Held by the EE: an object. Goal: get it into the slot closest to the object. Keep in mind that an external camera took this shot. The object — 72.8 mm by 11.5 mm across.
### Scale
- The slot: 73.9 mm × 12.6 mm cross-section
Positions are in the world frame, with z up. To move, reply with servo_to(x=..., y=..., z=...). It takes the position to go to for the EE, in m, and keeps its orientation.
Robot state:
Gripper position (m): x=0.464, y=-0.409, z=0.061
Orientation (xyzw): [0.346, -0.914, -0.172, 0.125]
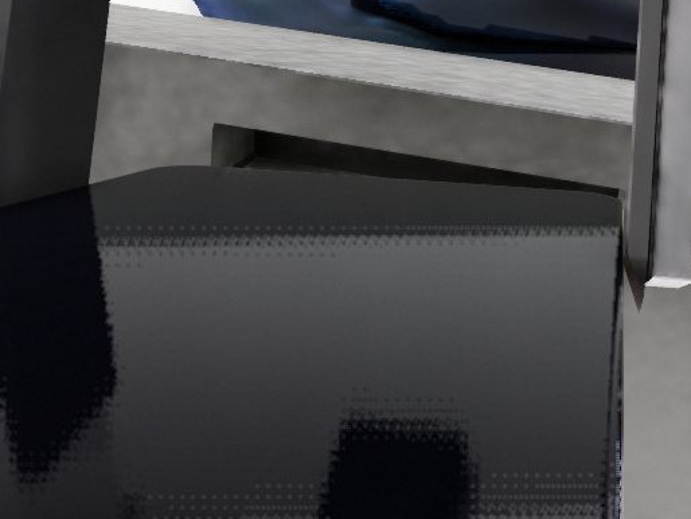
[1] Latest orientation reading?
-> [0.346, -0.914, -0.172, 0.125]

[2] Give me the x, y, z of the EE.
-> x=0.464, y=-0.409, z=0.061
